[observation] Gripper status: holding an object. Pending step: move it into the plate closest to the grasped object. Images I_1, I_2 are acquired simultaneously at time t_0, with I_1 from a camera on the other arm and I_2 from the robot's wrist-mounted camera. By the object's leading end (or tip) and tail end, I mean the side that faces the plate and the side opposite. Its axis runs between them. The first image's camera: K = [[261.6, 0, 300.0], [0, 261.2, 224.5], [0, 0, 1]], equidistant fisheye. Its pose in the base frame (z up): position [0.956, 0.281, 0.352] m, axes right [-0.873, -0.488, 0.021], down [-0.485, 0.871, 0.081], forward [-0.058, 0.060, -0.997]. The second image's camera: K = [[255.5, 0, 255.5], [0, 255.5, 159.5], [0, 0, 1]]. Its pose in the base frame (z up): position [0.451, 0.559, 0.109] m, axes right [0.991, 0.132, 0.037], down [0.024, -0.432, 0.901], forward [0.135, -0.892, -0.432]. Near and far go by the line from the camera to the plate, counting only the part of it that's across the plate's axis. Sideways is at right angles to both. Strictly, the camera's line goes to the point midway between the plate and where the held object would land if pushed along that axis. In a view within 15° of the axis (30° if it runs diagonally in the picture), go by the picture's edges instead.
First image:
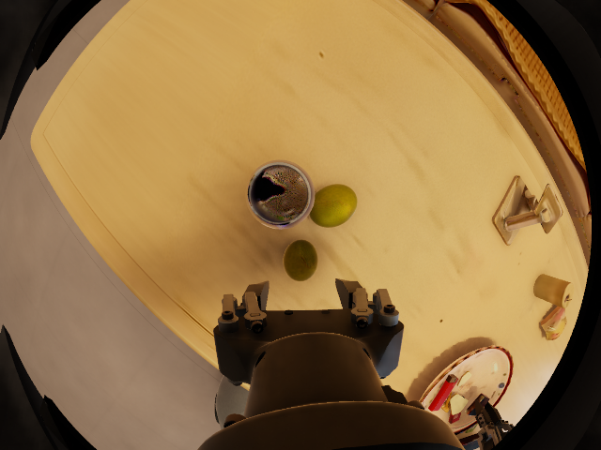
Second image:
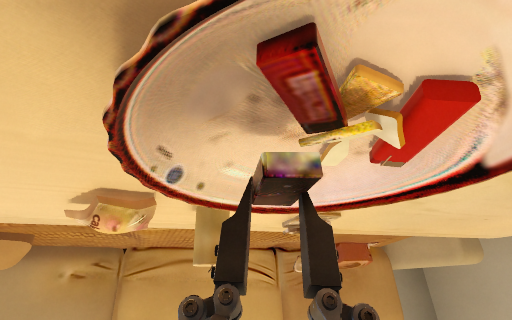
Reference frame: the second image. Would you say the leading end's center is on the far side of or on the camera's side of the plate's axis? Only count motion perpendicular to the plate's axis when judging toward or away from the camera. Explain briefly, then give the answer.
The second image: leading end at [279, 171], plate at [329, 166]
The first image: leading end at [476, 403], plate at [467, 398]
Let g be the gap along the axis, d the offset away from the second image's camera, and s the offset to the right in the second image
s ≈ -28.1 mm
In the second image it looks -1.9 mm out along the axis: 0.92 g + 0.38 d + 0.04 s = -1.9
In the first image it looks 6.6 mm across the axis (right is positive): 0.78 d - 0.63 s = 6.6
Solving: g = 5.0 mm, d = -14.2 mm
Final answer: Camera's side

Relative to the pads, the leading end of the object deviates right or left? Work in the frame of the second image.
Left
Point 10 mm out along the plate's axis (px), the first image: [470, 401]
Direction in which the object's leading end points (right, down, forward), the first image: [-0.02, -0.09, 1.00]
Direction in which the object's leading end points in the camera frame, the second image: [-0.04, -0.90, 0.44]
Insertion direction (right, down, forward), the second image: [-0.04, -0.90, 0.43]
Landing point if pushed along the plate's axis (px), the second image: [278, 162]
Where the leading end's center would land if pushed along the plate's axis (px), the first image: [475, 402]
